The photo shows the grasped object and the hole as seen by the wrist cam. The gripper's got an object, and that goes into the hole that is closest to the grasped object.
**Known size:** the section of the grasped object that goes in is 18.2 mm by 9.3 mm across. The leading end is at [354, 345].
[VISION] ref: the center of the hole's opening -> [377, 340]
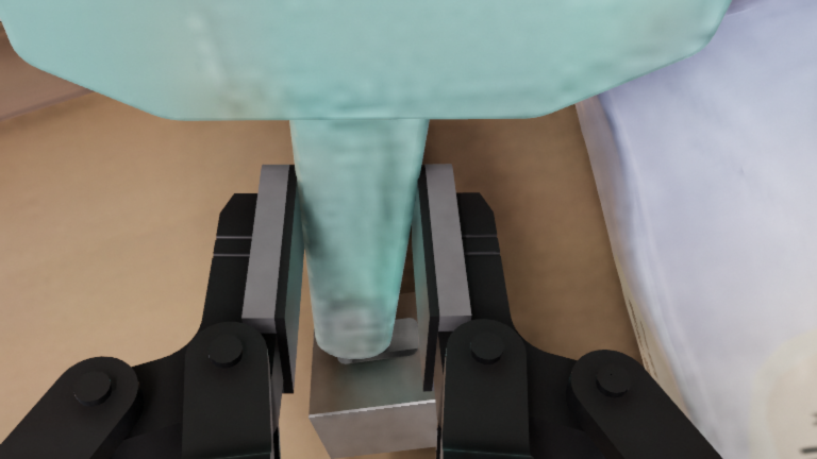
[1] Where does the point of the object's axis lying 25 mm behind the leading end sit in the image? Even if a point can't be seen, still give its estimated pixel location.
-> [355, 285]
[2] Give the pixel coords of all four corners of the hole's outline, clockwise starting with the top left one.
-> [338, 327], [417, 316], [418, 354], [337, 365]
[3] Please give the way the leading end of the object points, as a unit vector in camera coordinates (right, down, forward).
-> [-0.06, 0.62, 0.78]
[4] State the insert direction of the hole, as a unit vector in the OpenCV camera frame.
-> [0.19, 0.66, 0.73]
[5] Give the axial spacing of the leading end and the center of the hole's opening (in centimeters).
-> 0.3
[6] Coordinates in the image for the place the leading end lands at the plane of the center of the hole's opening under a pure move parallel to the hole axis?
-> [357, 352]
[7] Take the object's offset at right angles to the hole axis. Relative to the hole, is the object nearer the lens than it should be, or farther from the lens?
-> Nearer
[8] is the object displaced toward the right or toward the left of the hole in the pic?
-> toward the left
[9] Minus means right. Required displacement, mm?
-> -6 mm
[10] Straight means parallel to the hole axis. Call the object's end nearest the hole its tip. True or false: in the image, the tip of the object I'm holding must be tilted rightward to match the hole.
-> True
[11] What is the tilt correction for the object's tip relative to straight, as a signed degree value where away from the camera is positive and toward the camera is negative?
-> -8.4°
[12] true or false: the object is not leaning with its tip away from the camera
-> false
